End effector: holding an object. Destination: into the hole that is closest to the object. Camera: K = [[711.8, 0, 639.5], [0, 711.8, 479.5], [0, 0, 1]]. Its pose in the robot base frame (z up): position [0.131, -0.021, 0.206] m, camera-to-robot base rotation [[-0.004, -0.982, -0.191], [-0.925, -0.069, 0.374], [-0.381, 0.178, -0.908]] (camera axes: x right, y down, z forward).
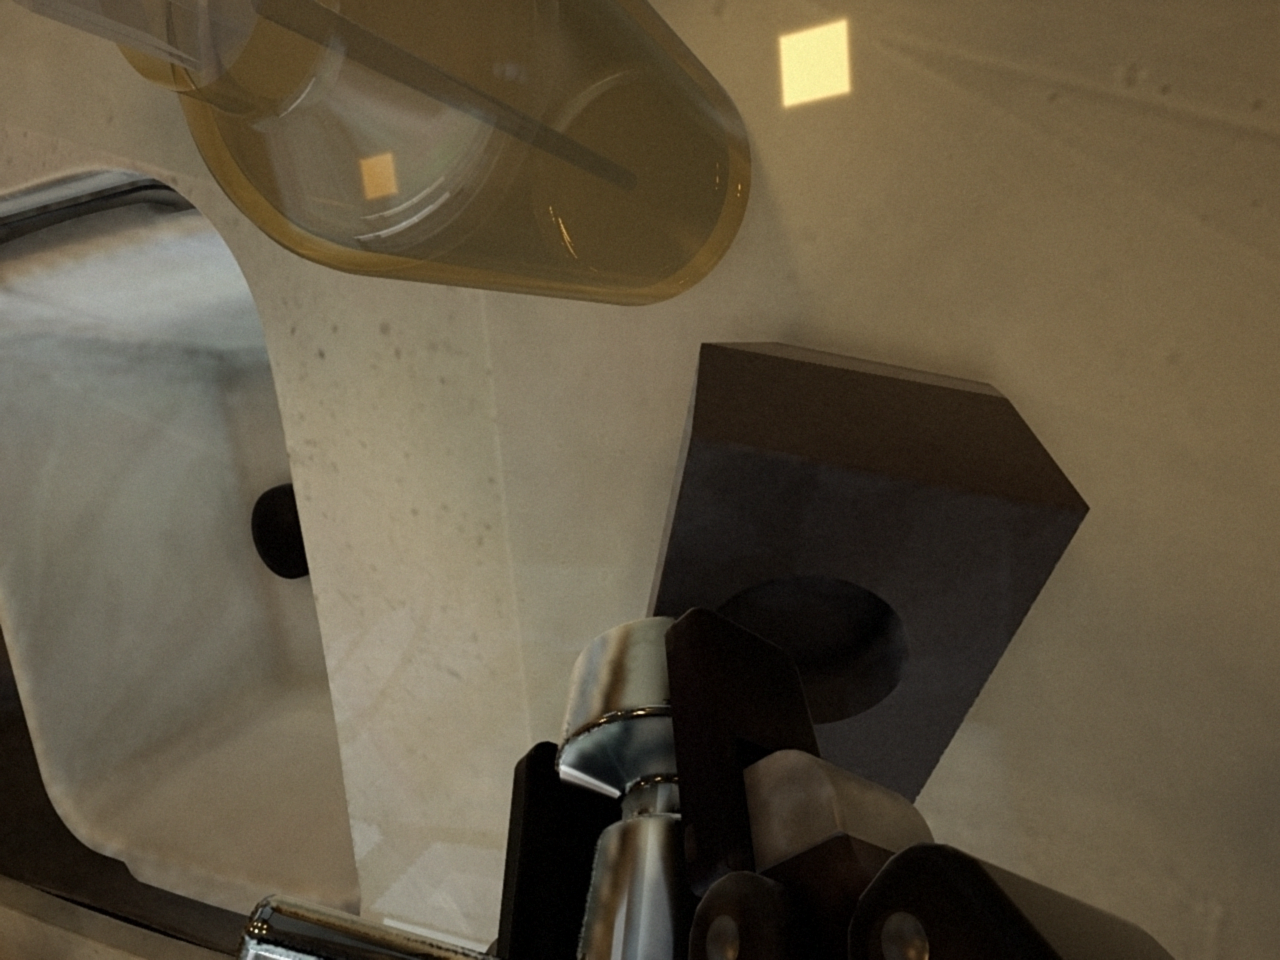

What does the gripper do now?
Swing the object's back end 2° left and 4° toward the camera, pivoting on its leading end. Move the object 22.3 mm right. Then slide it straight in.

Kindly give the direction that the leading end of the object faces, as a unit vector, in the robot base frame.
[0.41, 0.28, -0.87]

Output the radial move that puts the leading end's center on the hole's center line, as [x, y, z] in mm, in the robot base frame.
[0.5, -21.5, -5.7]

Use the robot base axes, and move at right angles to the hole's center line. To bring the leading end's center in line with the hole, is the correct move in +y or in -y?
-y
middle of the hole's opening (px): (802,655)
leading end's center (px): (674,685)
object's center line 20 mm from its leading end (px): (671,793)
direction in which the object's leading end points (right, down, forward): [0.07, -0.58, 0.81]
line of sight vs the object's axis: 51°
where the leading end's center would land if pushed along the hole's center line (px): (677,652)
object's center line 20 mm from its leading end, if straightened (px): (665,788)
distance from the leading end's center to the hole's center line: 22.3 mm
